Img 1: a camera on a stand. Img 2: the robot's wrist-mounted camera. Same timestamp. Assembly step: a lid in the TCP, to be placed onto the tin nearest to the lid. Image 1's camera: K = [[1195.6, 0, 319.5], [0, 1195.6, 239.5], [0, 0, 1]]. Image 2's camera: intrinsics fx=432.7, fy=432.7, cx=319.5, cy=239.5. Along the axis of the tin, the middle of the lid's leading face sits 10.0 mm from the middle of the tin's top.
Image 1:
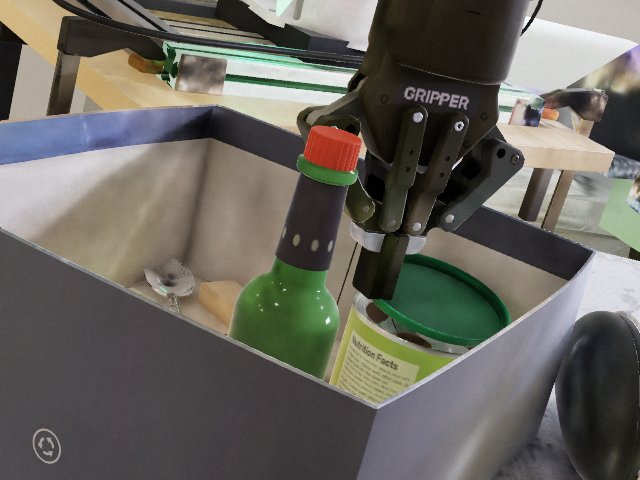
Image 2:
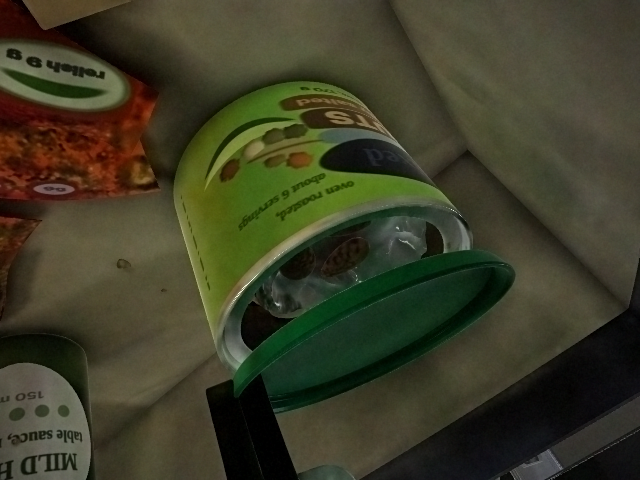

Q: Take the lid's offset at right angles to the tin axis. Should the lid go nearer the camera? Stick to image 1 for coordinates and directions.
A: Yes
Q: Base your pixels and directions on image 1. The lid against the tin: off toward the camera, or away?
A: away
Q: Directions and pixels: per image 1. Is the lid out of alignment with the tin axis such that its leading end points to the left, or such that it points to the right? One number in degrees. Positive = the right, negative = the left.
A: -6
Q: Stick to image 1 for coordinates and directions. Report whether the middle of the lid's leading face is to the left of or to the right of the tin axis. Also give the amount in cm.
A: 0.0 cm
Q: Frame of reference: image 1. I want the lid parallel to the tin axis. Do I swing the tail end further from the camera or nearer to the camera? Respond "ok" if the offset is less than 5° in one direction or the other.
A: Further
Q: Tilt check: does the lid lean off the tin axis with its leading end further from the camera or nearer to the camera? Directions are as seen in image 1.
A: Further
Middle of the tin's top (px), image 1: [428, 319]
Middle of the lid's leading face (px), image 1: [433, 302]
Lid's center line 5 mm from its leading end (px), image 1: [436, 294]
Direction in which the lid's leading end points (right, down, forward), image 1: [-0.32, 0.84, 0.43]
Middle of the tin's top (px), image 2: [353, 308]
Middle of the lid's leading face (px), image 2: [369, 332]
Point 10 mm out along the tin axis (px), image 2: [368, 334]
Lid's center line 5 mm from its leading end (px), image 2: [377, 347]
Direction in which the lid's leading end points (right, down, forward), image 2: [-0.39, -0.79, 0.47]
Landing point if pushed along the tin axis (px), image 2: [355, 305]
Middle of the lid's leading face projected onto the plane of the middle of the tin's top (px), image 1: [428, 318]
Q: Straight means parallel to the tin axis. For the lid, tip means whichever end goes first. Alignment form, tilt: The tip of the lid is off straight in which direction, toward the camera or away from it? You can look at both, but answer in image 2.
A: The tip is off straight by 9° toward the camera.
